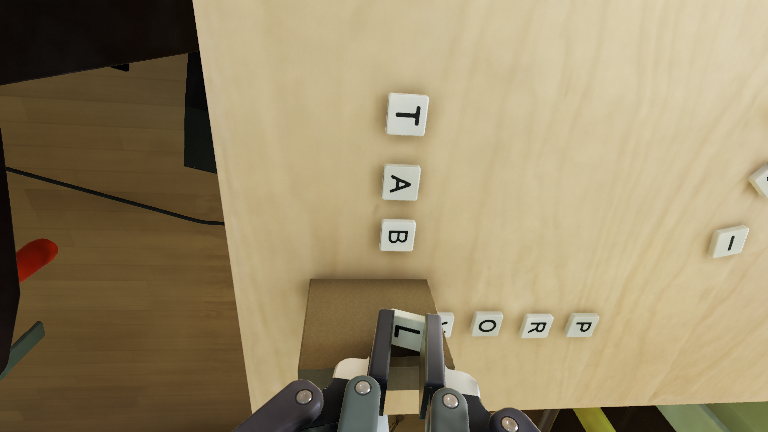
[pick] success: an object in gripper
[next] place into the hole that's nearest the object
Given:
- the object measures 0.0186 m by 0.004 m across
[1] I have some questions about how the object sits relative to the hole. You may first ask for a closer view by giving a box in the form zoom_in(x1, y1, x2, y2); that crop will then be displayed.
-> zoom_in(350, 290, 450, 390)
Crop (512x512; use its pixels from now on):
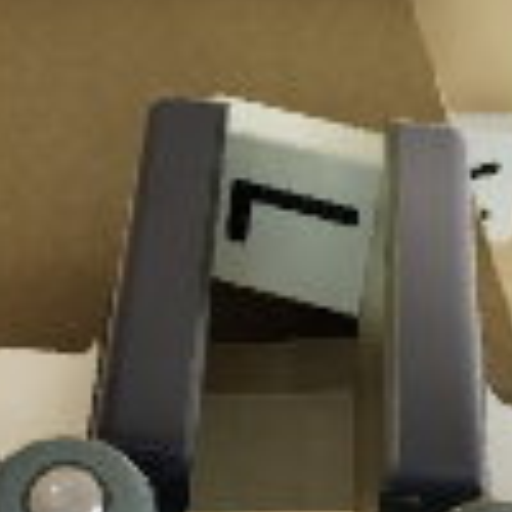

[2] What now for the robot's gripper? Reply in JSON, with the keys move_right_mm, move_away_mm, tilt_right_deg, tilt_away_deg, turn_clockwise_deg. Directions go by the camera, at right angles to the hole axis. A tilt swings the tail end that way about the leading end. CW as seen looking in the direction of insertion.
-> {"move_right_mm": -1.8, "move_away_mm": -0.1, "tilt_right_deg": 0, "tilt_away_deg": 2, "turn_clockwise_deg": -20}

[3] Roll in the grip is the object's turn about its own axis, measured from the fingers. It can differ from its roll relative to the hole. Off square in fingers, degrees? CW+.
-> +9°
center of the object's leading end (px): (284, 282)
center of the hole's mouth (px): (262, 300)
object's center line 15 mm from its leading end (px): (302, 161)
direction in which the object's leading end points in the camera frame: [-0.07, 0.87, 0.48]
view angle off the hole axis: 43 deg
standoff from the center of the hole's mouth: 2.7 mm
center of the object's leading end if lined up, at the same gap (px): (265, 279)
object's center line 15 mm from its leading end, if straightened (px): (303, 158)
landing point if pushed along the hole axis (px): (281, 303)
